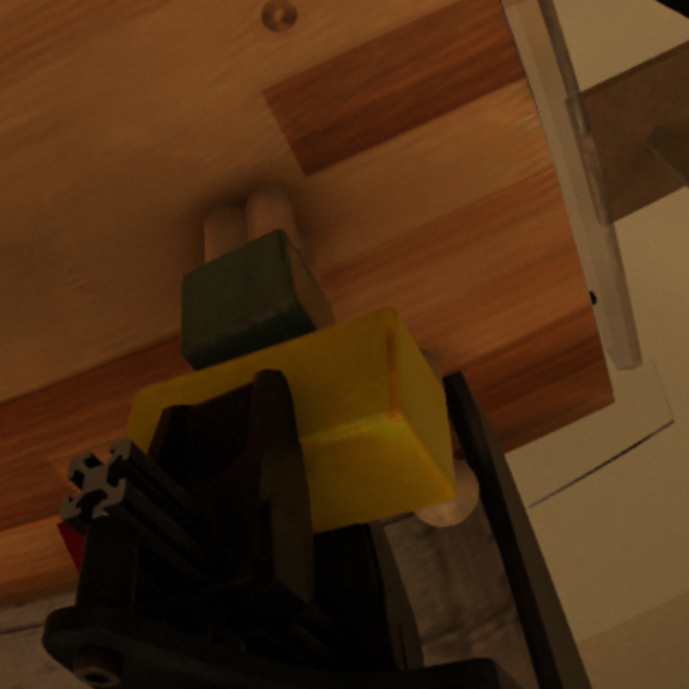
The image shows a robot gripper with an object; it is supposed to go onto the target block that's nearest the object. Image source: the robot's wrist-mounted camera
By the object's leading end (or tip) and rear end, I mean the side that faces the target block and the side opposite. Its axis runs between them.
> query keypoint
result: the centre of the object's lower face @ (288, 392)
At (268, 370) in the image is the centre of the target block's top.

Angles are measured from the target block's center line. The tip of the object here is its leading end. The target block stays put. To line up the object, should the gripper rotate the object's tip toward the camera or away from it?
Rotate the tip 2° away from the camera.
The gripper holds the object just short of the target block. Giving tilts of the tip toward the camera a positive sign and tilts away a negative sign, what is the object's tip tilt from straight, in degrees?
+2°
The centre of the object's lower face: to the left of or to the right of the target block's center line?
right
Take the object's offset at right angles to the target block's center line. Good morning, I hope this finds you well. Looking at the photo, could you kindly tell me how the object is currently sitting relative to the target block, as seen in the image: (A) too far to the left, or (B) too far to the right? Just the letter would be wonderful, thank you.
B
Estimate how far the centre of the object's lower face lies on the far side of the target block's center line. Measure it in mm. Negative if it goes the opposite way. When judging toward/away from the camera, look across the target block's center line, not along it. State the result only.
-0.1
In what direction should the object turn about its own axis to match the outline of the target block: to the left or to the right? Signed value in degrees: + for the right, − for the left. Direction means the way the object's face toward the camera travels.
2
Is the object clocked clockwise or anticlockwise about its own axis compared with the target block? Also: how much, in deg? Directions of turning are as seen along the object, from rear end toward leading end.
2° anticlockwise
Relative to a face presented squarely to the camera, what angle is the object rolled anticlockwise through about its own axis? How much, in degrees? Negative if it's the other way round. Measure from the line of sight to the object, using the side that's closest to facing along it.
31
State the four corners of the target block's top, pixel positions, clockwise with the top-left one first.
(177, 353), (296, 299), (353, 385), (243, 431)
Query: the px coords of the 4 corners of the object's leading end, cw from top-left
(134, 386), (392, 299), (446, 390), (204, 462)
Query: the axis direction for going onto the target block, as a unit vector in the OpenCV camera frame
[-0.13, -0.45, 0.88]
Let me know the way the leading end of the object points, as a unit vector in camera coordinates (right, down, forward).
[0.04, -0.49, 0.87]
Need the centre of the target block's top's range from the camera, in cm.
17.5 cm
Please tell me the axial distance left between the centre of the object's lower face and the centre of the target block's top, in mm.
7.6
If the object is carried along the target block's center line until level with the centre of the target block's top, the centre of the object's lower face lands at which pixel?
(284, 368)
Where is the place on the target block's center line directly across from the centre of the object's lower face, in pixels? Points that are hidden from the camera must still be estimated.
(271, 394)
